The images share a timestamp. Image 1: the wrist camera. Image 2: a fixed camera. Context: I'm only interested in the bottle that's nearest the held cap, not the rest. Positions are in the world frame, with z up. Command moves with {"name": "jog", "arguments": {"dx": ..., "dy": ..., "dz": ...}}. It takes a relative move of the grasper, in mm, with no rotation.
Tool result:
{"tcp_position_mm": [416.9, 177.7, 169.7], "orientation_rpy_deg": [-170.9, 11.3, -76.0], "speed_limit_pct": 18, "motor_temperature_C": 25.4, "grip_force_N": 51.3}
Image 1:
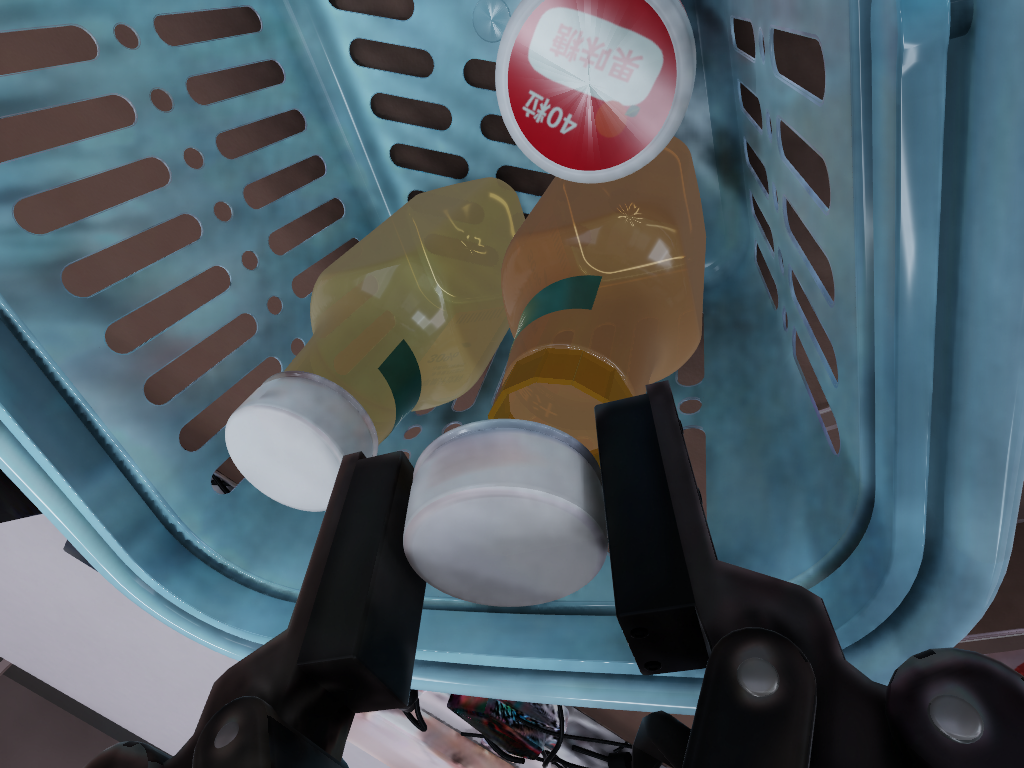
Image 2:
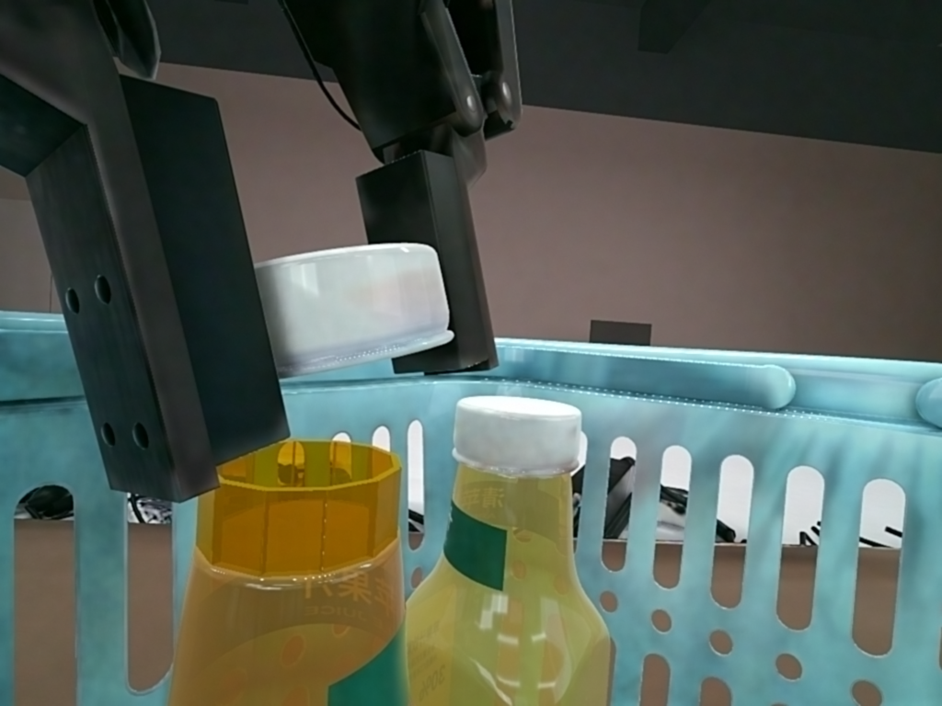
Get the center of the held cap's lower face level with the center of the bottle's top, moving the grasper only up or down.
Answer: {"name": "jog", "arguments": {"dx": 0.0, "dy": 0.0, "dz": -18.4}}
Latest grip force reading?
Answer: 51.3 N
